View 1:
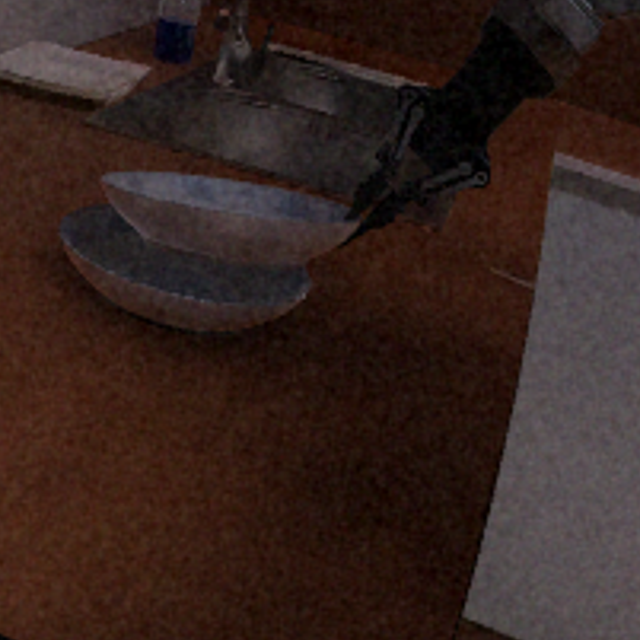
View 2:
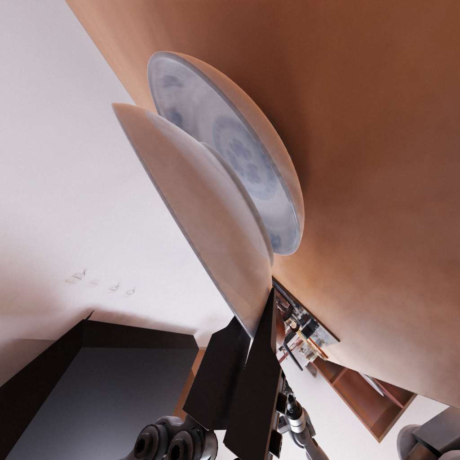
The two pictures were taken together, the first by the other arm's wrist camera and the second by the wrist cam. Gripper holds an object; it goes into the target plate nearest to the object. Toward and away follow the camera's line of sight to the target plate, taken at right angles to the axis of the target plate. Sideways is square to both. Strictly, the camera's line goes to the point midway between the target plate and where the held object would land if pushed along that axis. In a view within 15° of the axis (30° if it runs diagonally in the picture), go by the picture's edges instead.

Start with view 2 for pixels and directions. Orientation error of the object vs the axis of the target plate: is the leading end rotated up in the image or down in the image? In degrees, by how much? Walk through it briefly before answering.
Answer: Leading end at [231, 211]
30 mm back along its center line: [204, 226]
If it were straight, that would be at [207, 231]
The difference has a component of 5.4 px up in the image
At about 1.06 px/mm, that's 5.4 / 1.06 = 5.1 mm
Its back end leans asin(5.1 / 30) = 10° that way, so its leading end points down in the image
Answer: 10° down
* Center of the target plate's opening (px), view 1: [186, 250]
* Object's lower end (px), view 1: [224, 250]
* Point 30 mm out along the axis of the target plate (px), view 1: [194, 212]
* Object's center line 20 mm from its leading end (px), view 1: [227, 223]
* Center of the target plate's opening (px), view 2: [219, 183]
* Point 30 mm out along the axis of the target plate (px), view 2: [197, 201]
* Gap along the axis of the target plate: 12.9 mm
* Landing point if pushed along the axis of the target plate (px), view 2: [240, 202]
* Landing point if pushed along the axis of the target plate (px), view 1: [220, 266]
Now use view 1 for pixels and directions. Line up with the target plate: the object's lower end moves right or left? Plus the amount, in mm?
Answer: Hard to tell from this view: somewhere between 32.0 mm left and 22.0 mm left. I'd look again from closer, or from another side.
